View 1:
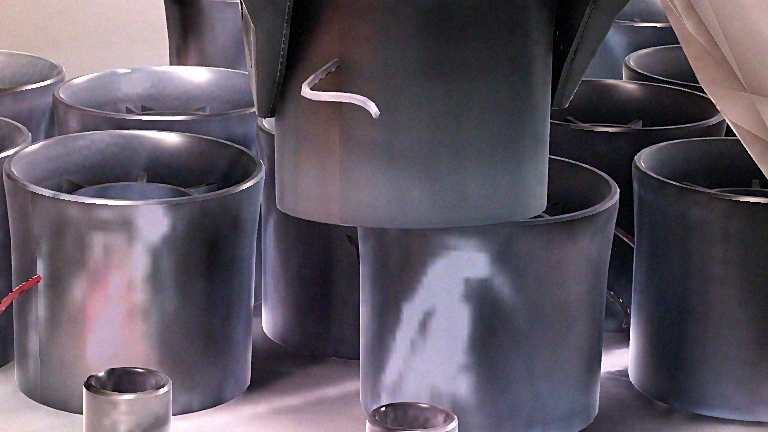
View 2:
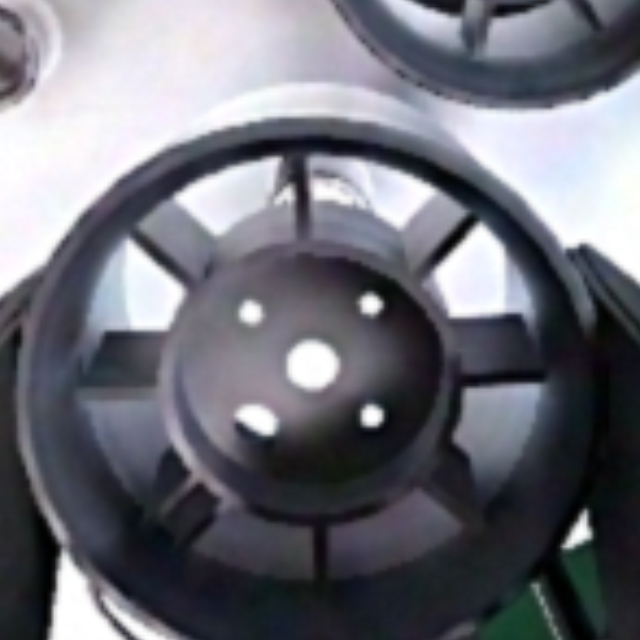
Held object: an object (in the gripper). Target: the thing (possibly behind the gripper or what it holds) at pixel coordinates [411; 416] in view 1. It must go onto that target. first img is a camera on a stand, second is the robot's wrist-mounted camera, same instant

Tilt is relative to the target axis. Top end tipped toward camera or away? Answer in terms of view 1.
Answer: away
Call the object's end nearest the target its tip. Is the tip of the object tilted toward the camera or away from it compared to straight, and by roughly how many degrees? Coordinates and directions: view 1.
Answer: Toward the camera, 6°
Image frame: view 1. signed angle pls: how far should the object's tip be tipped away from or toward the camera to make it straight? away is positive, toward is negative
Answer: +6°
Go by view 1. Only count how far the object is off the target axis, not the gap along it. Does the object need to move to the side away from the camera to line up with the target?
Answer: No
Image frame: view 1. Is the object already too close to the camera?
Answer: No
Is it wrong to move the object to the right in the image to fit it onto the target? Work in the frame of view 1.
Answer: No
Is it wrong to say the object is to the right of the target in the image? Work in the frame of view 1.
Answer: Yes
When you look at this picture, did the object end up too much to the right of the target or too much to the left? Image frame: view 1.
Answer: left
